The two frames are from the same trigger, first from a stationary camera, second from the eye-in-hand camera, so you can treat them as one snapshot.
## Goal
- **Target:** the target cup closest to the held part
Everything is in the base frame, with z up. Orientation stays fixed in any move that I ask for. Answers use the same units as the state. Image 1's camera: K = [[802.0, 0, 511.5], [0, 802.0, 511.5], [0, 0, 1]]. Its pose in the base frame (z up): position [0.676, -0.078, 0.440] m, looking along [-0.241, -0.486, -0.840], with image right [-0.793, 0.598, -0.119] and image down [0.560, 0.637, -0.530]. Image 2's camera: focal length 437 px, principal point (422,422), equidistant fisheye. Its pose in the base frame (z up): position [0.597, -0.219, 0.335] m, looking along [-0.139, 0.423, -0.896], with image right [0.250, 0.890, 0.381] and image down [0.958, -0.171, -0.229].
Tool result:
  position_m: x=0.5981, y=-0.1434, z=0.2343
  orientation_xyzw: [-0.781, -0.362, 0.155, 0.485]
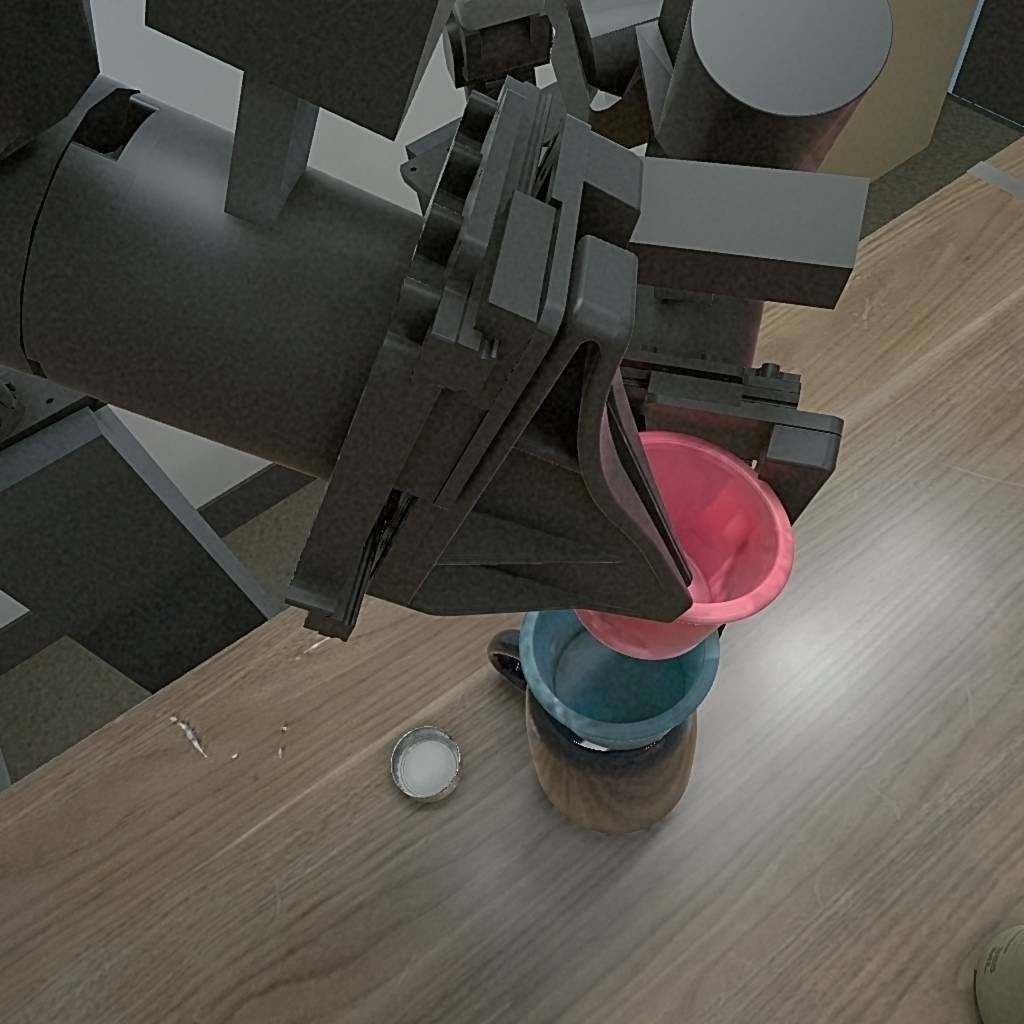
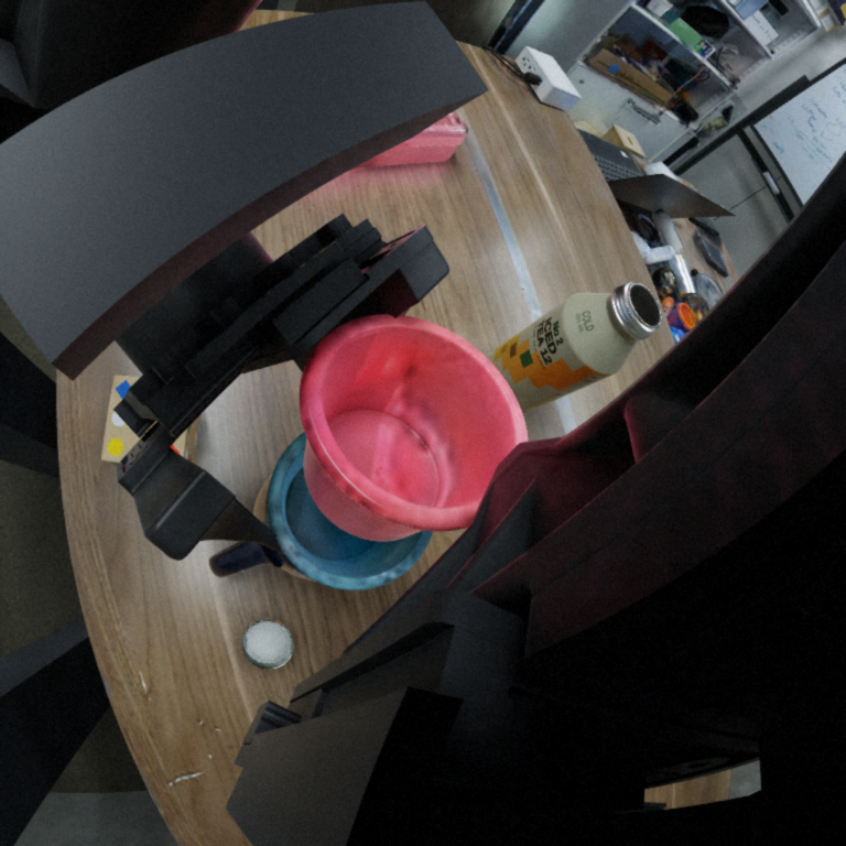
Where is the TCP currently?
x=0.5981, y=-0.1434, z=0.2343
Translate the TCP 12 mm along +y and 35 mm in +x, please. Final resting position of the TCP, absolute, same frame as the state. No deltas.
x=0.6331, y=-0.1314, z=0.2343
